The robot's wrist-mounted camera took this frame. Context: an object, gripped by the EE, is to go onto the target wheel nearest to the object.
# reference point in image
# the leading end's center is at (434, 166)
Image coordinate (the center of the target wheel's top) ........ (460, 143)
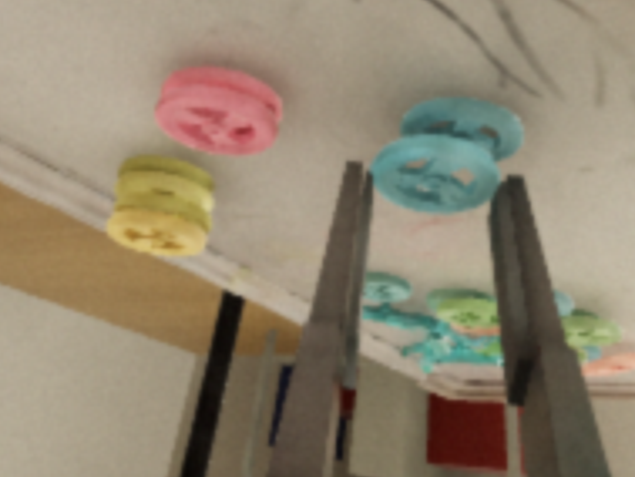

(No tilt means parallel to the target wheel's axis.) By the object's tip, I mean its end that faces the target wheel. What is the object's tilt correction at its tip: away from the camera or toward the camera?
The tip needs 6.8° toward the camera.
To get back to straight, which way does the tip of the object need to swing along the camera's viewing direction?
Toward the camera
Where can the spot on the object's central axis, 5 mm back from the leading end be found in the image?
(434, 186)
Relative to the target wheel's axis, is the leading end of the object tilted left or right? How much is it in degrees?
left, 1.1°
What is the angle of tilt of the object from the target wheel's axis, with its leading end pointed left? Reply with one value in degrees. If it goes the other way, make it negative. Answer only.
1.1
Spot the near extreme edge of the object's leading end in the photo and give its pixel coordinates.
(434, 130)
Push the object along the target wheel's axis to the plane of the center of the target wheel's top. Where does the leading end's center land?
(435, 141)
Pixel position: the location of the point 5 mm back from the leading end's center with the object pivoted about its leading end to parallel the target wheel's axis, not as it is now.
(434, 187)
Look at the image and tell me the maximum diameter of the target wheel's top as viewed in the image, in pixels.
122 px
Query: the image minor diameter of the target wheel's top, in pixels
55 px
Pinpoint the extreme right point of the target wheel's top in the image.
(522, 146)
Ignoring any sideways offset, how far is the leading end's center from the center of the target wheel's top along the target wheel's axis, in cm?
0.63 cm
